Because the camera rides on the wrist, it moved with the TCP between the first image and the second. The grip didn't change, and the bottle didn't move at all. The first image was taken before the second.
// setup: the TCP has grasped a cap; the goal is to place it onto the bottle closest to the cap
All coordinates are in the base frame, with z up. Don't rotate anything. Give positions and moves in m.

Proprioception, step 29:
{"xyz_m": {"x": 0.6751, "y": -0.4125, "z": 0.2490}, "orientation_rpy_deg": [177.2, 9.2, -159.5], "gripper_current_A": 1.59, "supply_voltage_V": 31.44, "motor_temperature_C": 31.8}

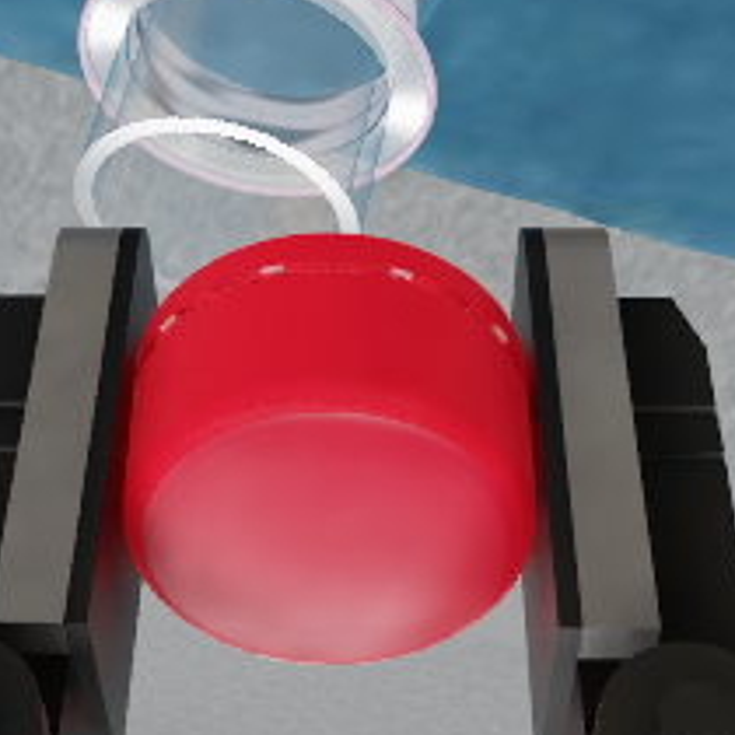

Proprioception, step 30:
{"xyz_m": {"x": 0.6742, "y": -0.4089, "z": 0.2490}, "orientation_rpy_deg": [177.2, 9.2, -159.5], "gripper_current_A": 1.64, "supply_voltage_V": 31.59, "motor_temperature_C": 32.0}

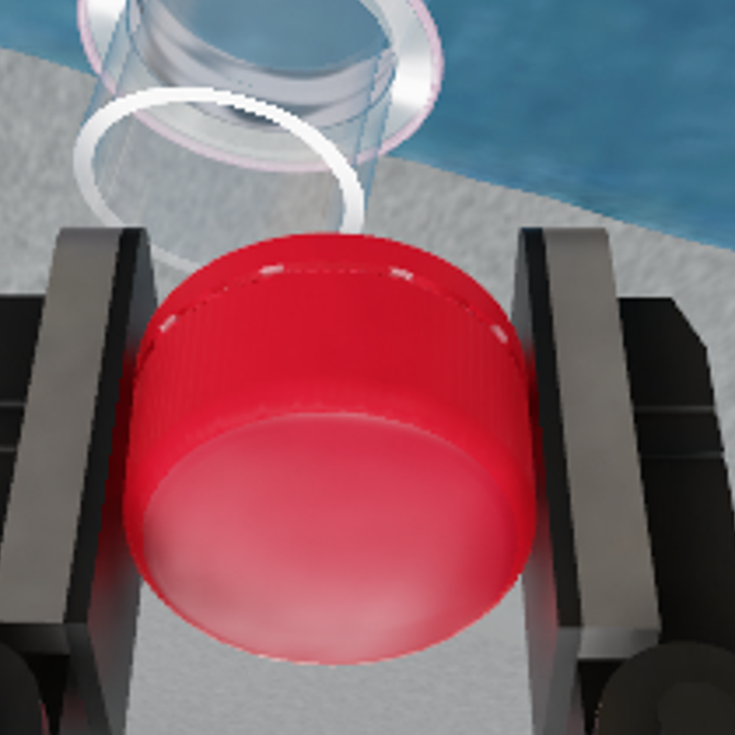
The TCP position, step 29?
{"x": 0.6751, "y": -0.4125, "z": 0.2490}

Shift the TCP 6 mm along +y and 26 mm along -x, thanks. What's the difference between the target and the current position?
{"x": -0.0260, "y": 0.0060, "z": 0.0000}

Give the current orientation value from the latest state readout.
[177.2, 9.2, -159.5]
